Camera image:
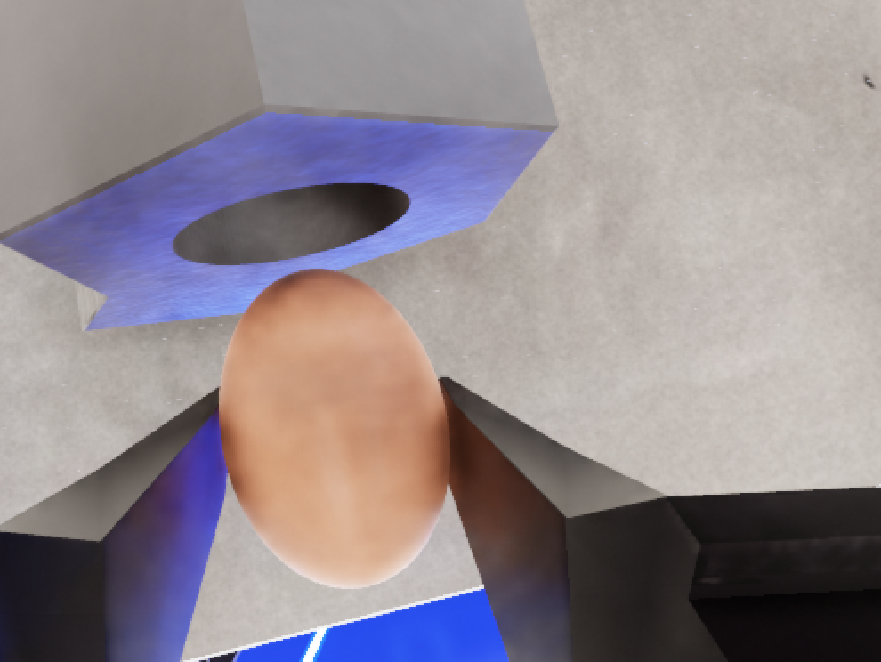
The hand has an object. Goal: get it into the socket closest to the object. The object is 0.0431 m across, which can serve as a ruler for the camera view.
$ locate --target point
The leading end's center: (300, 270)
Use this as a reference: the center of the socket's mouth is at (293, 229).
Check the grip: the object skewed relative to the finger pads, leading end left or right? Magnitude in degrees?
Left, 10°

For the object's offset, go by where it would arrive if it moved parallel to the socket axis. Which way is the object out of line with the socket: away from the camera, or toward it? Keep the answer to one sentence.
It is out of line toward the camera.

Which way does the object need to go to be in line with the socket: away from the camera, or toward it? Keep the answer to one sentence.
It needs to go away from the camera.

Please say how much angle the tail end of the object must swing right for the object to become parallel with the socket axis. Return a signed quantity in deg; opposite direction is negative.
0

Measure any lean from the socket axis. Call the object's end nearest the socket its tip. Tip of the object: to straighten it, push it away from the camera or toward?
Away

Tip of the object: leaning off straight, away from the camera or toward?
Toward

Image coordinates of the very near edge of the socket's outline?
(285, 189)

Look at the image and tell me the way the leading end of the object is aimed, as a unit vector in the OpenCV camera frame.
[-0.21, -0.98, -0.03]

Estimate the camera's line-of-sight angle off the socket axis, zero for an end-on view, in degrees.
74°

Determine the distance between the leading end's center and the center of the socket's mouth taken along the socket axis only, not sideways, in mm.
10 mm

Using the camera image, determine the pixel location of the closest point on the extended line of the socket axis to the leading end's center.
(304, 277)

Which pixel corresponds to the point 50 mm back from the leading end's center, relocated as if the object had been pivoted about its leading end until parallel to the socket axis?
(356, 536)
